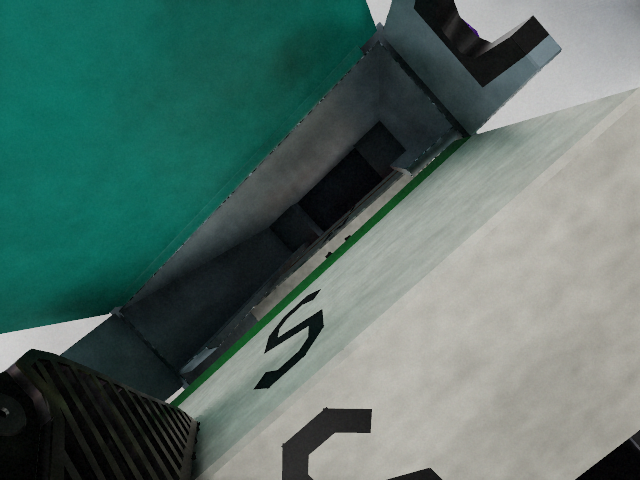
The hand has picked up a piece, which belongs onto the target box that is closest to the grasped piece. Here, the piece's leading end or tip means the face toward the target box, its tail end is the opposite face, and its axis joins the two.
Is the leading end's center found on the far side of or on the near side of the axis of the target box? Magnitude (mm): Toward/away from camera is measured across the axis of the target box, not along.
1 mm to the near side

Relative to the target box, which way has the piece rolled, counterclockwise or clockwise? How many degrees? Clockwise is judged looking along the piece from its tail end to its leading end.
0.3° counterclockwise

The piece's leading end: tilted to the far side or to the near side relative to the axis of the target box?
far side

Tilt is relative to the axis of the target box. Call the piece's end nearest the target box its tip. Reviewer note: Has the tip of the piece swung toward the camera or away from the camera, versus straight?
The tip has swung 4.9° away from the camera.

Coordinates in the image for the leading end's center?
(342, 327)

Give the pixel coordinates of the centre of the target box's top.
(356, 266)

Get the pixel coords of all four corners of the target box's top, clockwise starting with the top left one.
(247, 311), (430, 148), (487, 213), (296, 363)

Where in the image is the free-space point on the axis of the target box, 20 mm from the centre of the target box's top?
(354, 277)

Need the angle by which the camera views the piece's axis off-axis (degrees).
24.1

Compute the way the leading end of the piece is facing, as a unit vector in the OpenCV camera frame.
[-0.02, -0.17, 0.99]

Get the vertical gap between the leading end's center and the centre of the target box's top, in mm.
77

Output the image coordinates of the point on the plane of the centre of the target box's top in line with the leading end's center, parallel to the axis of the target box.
(356, 265)
